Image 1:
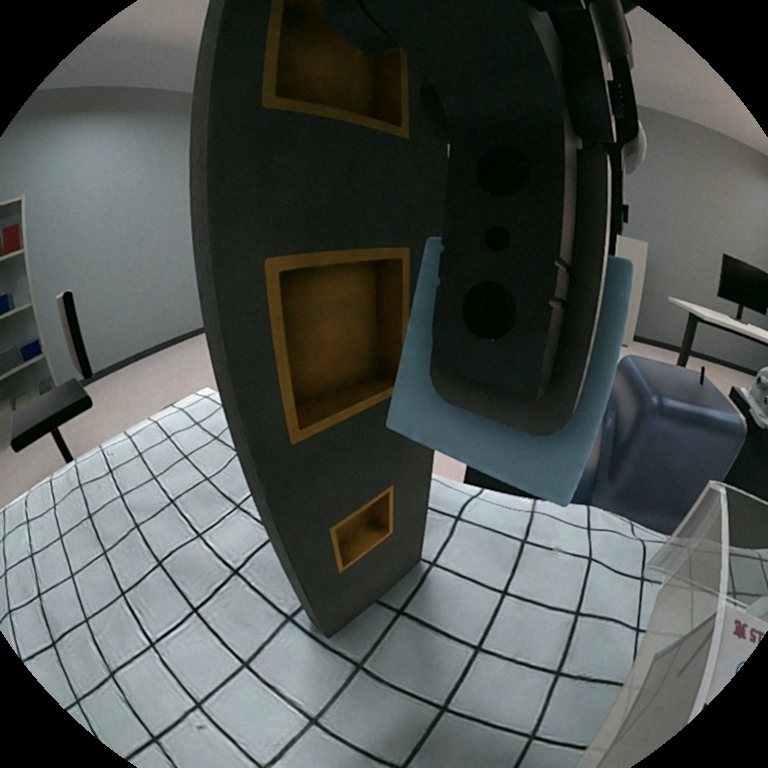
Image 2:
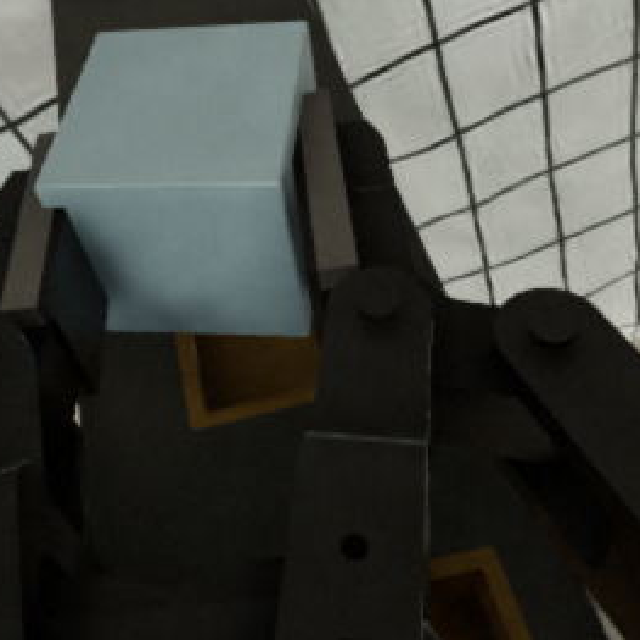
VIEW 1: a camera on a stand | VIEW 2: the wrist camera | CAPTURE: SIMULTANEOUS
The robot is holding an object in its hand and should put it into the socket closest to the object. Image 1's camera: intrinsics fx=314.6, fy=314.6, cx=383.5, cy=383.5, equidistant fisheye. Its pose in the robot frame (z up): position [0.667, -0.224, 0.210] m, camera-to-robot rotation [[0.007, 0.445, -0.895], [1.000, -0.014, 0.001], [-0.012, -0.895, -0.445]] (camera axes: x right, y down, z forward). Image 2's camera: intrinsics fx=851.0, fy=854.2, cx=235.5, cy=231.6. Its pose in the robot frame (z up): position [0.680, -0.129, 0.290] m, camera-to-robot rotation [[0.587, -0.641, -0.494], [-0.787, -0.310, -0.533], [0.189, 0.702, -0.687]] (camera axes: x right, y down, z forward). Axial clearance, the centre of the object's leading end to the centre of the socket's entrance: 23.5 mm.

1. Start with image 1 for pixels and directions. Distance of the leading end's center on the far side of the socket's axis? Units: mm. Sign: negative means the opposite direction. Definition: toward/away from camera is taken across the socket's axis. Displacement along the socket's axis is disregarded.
+7.2
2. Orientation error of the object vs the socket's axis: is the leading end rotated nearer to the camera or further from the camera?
Nearer
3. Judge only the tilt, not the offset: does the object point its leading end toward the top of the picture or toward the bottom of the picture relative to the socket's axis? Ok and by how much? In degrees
2 degrees down
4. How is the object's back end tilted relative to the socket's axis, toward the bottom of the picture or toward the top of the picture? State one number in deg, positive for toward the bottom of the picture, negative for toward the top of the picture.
-2
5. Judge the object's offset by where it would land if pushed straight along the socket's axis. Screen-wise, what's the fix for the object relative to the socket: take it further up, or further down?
Take it further down on the screen.
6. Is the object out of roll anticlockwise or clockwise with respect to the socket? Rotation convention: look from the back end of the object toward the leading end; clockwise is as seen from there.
Clockwise
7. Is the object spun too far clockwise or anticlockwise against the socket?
clockwise
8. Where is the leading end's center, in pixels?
[451, 341]
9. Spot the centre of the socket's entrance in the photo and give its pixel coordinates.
[352, 338]
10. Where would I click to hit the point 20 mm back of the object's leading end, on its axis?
[536, 364]
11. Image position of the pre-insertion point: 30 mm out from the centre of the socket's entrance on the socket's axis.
[453, 371]
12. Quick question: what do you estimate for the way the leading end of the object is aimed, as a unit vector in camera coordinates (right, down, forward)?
[-0.74, -0.28, 0.62]
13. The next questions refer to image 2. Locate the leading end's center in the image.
[221, 250]
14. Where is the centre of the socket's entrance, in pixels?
[280, 309]
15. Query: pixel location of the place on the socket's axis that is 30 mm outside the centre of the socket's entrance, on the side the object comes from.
[263, 204]
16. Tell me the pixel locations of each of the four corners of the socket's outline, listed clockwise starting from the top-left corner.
[175, 261], [346, 220], [402, 365], [204, 413]
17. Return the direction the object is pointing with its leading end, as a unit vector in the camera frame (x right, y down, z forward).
[0.17, 0.65, 0.74]
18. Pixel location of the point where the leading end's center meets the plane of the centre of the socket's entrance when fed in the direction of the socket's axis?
[239, 328]
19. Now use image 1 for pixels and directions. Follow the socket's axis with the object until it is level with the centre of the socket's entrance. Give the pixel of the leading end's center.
[377, 322]
